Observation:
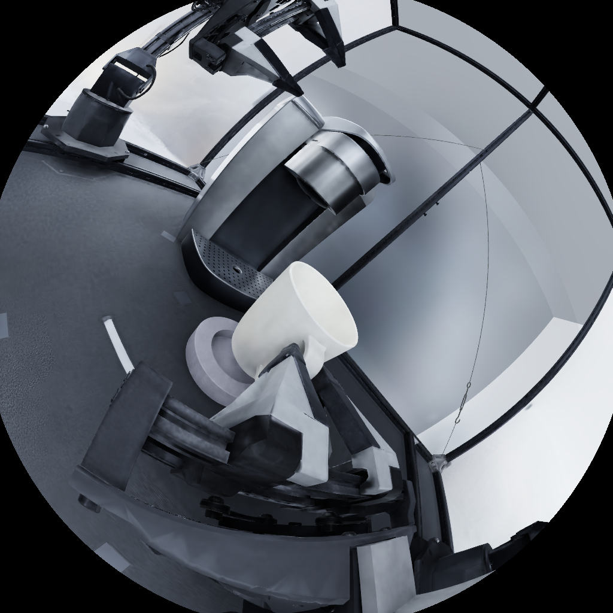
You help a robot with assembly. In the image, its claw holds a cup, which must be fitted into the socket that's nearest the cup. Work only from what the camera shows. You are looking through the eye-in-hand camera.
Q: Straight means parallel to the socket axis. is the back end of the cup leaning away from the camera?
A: no
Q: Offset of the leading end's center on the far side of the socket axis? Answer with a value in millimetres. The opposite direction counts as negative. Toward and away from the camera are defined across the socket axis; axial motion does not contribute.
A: -18.2
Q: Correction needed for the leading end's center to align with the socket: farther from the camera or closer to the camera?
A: Farther
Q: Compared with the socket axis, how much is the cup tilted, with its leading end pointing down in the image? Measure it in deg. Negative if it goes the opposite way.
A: -3.6
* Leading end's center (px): [257, 353]
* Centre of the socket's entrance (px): [238, 355]
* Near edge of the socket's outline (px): [222, 369]
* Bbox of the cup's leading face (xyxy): [230, 326, 280, 382]
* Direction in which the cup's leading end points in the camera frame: [-0.73, 0.56, 0.41]
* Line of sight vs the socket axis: 51.2°
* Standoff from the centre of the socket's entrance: 33.1 mm
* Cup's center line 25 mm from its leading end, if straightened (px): [274, 338]
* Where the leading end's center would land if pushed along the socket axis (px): [237, 370]
